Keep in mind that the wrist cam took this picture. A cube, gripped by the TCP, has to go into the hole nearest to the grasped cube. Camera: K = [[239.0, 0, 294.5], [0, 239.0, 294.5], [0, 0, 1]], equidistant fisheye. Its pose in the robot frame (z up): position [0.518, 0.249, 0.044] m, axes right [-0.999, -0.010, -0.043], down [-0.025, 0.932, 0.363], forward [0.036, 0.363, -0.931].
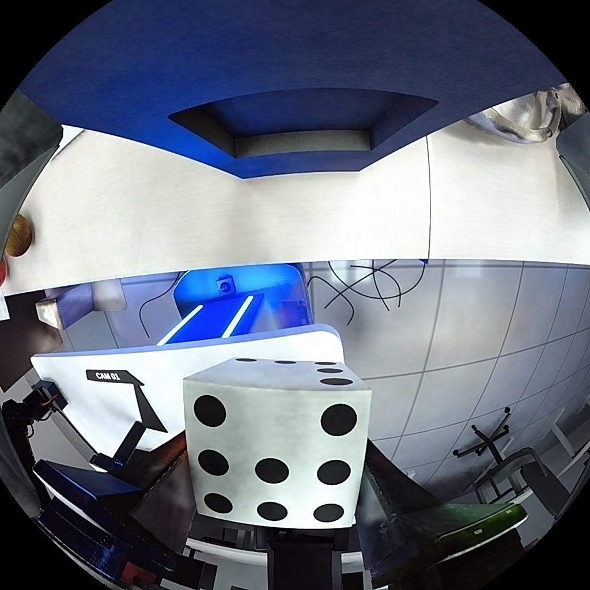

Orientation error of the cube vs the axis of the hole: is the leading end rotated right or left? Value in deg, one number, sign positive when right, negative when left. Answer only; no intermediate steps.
6

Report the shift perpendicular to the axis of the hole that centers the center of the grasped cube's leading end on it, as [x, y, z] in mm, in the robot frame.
[-14.2, -1.2, -5.9]

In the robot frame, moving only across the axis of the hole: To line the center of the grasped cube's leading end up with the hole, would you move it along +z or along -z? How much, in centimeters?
0.6 cm -z

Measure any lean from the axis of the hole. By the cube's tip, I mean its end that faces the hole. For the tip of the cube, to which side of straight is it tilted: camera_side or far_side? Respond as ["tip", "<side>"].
["tip", "far_side"]

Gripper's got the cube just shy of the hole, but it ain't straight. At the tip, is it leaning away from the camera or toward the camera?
Away

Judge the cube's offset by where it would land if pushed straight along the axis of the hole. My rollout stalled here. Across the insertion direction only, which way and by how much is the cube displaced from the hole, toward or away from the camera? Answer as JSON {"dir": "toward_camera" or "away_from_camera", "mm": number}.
{"dir": "toward_camera", "mm": 5}

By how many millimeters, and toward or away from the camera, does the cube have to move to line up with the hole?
5 mm away from the camera.

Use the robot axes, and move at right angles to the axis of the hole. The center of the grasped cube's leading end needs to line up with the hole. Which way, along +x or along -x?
-x

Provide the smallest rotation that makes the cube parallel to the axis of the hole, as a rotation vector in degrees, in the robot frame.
[-29, -2, 4]

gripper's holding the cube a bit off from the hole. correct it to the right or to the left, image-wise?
to the right

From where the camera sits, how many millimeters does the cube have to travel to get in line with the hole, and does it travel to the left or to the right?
15 mm, to the right

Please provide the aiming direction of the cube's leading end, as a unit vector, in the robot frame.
[0.00, -0.88, -0.48]

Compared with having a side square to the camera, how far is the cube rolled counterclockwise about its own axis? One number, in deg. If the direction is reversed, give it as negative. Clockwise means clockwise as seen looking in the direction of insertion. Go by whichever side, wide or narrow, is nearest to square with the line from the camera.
5
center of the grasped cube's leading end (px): (281,369)
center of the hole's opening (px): (303,130)
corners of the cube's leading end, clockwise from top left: (181,376), (233,356), (342,360), (373,388)
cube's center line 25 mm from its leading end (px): (280,425)
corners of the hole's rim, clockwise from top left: (163,116), (442,101), (371,150), (235,159)
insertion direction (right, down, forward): [-0.07, -0.93, -0.36]
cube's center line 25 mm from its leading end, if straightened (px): (287,410)
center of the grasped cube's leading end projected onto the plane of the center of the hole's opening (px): (257,130)
